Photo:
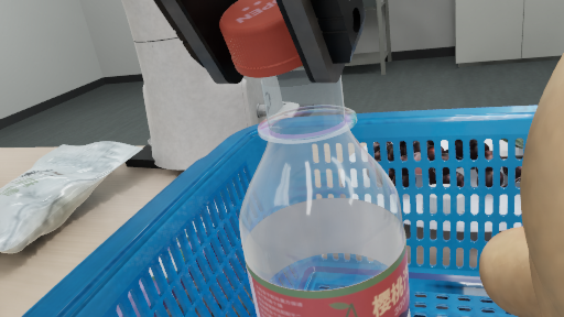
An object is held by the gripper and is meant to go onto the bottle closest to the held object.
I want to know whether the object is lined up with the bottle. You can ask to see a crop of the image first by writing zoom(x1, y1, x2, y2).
zoom(170, 0, 400, 230)
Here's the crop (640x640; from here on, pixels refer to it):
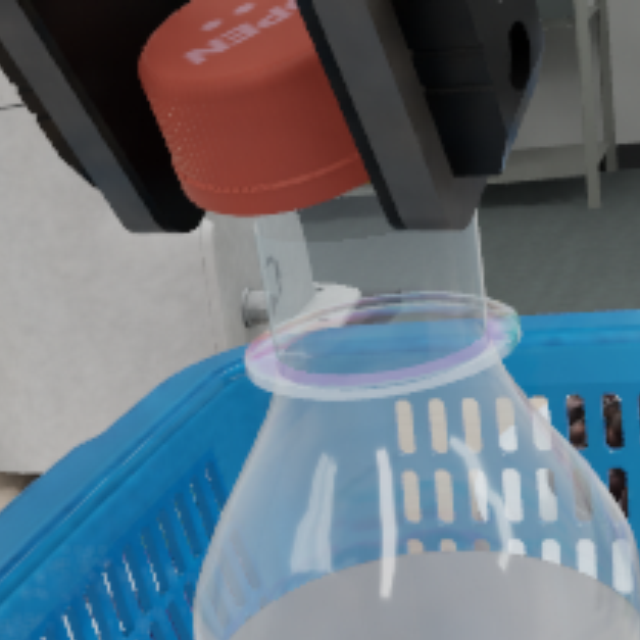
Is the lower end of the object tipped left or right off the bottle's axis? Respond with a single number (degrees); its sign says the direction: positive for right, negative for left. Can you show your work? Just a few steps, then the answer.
Lower end at (304, 140)
10 mm back along its center line: (276, 58)
If it were straight, that would be at (290, 47)
The difference has a component of 15.2 px left
At about 9.37 px/mm, that's 15.2 / 9.37 = 1.6 mm
Its top leans asin(1.6 / 10) = 9° that way, so its lower end points right
Final answer: 9
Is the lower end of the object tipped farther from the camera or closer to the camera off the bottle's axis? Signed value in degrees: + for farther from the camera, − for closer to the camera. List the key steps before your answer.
If it were straight, the object would be seen about 80° from end-on
It's seen about 63° from end-on
Its top leans 80 - 63 = 17° closer to the camera, so its lower end points farther from the camera
Final answer: 17
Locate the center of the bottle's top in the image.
(380, 334)
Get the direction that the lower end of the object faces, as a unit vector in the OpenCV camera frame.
[0.30, 0.72, 0.63]
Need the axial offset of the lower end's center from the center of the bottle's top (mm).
22.7 mm
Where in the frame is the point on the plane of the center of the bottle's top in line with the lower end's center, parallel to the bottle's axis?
(334, 333)
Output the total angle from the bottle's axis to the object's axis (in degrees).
20°
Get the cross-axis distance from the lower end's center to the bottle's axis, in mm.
6.0 mm
